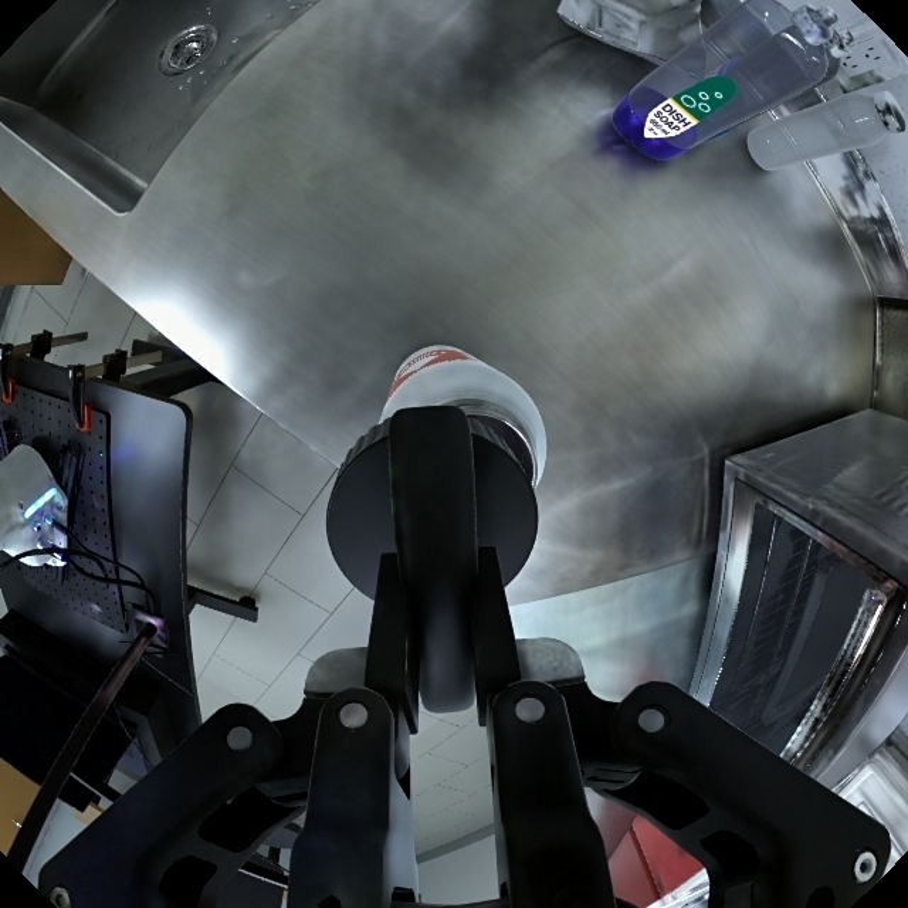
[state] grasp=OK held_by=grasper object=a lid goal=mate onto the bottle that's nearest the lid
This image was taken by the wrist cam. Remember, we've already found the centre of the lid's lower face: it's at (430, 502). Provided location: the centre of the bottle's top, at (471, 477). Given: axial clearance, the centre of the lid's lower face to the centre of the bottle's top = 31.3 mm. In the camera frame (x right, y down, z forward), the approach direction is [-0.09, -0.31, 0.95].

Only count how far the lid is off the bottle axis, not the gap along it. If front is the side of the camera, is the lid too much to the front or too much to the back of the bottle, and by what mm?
Too much to the front, 6.9 mm.
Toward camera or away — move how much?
6.9 mm away from the camera.
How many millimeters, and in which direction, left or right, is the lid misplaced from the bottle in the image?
18.1 mm, left
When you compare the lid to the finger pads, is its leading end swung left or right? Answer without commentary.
Left
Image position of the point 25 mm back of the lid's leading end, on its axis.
(433, 537)
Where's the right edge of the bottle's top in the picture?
(537, 461)
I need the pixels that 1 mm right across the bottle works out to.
2.3
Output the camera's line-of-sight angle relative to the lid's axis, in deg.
25
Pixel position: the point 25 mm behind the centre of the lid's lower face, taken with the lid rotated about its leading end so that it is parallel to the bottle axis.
(433, 537)
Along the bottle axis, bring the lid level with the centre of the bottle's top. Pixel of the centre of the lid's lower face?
(427, 472)
